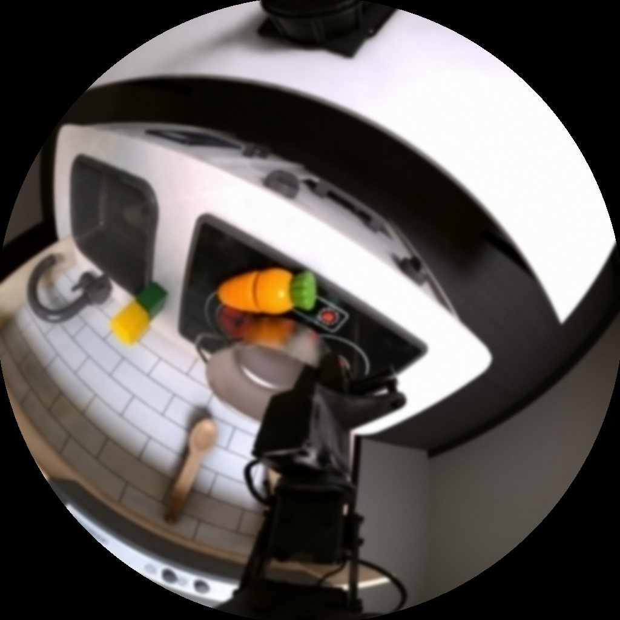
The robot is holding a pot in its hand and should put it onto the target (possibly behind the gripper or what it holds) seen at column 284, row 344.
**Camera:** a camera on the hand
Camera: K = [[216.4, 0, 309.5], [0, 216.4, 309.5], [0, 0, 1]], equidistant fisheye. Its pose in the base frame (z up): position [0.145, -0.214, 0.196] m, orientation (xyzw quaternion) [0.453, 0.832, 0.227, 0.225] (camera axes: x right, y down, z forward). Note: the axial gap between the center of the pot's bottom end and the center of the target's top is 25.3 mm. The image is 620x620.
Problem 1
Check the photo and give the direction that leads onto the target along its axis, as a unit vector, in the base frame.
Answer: [0.00, 0.00, -1.00]
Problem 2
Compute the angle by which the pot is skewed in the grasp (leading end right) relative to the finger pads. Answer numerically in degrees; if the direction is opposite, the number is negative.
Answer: 5
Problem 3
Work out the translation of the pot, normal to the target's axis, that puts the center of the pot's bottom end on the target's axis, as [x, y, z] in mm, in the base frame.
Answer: [8.7, -0.1, 0.0]
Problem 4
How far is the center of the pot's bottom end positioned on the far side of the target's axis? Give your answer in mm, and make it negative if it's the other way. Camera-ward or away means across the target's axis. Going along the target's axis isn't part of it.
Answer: -8.5
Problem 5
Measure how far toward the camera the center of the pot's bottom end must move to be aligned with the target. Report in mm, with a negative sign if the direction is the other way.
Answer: -8.5
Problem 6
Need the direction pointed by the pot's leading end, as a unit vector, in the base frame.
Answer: [0.09, 0.00, -1.00]
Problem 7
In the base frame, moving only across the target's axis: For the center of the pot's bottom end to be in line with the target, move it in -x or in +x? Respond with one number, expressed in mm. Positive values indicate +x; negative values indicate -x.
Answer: 8.7
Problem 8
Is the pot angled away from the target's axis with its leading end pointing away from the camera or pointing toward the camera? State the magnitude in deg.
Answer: 5 degrees away
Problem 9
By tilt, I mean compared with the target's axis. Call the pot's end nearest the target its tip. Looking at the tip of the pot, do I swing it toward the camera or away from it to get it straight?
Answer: Toward
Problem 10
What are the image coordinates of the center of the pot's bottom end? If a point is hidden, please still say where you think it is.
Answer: [281, 357]
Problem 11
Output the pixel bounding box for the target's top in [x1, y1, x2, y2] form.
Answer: [181, 220, 423, 411]
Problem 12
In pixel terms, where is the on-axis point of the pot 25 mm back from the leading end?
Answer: [275, 375]
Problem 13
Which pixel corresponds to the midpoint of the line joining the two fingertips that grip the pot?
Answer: [328, 362]
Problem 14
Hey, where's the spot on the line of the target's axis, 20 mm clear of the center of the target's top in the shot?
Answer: [279, 357]
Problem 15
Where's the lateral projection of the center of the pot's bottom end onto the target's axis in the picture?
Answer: [278, 361]
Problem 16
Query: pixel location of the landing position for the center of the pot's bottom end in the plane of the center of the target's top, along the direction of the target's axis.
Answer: [287, 340]
